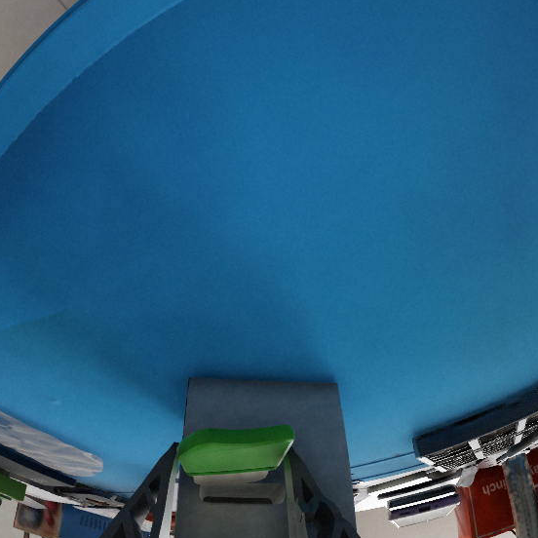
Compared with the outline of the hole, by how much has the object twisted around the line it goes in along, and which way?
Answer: Anticlockwise, 6°.
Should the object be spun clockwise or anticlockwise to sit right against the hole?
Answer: clockwise
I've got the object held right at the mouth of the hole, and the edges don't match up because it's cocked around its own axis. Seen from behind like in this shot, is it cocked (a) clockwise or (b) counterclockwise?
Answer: b
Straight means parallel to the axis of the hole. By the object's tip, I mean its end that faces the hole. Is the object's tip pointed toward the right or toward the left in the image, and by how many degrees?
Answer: Toward the right, 2°
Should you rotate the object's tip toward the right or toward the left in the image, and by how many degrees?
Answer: Toward the left, 2°
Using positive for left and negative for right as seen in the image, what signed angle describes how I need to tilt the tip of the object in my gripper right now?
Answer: 2°
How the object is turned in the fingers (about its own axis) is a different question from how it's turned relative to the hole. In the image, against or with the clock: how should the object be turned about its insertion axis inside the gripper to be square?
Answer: with the clock
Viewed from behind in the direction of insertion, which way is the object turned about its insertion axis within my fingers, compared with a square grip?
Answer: Anticlockwise
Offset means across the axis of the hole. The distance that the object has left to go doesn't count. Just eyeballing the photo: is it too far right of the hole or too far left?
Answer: It's too far left.
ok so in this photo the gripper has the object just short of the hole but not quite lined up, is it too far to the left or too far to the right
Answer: too far to the left
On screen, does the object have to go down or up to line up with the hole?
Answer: Down
